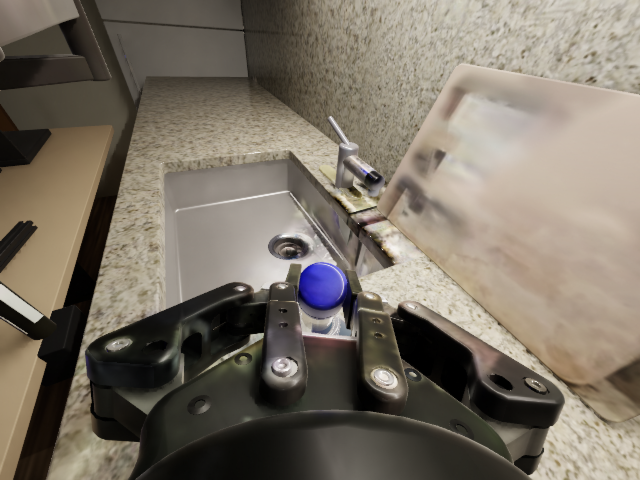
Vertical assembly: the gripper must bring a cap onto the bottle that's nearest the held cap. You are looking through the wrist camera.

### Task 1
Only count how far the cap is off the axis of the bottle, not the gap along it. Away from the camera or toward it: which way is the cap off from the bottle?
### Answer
away
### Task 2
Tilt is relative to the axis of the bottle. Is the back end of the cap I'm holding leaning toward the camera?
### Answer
Yes.
